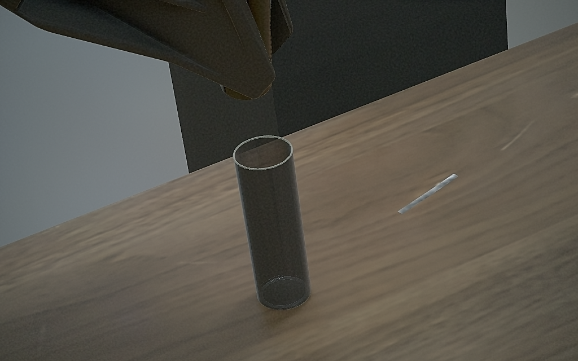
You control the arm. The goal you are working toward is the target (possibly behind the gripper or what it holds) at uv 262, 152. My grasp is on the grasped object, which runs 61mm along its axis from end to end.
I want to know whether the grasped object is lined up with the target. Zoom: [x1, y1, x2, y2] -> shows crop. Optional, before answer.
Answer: [140, 40, 300, 200]
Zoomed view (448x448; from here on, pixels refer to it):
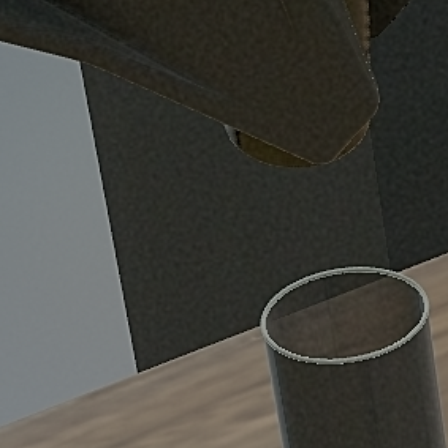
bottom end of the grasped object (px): [296, 120]
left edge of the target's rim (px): [264, 325]
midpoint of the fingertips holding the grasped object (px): [382, 59]
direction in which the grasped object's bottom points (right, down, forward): [0.00, 0.68, 0.73]
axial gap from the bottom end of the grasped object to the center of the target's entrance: 26 mm
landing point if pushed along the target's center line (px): [327, 316]
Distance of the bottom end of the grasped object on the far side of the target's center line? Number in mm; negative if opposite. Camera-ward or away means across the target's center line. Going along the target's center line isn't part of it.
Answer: 0
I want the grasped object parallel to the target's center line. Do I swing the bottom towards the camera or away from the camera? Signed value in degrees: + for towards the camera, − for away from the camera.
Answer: 13
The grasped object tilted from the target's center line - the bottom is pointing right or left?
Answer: left
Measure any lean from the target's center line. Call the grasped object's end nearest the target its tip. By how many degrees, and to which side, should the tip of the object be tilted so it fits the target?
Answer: 5° to the right
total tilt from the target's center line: 14°
